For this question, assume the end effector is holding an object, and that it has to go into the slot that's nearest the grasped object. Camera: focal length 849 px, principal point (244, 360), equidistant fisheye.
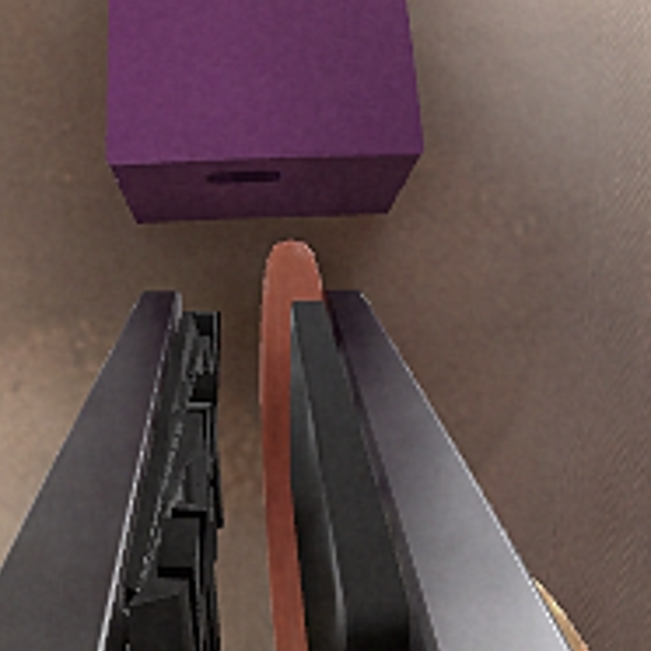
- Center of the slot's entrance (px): (244, 177)
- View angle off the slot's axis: 71°
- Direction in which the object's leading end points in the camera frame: [-0.05, -0.99, 0.09]
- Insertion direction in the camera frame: [-0.04, -0.99, 0.11]
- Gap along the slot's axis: 8 mm
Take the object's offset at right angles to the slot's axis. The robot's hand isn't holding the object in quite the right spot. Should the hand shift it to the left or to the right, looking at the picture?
It should shift it to the left.
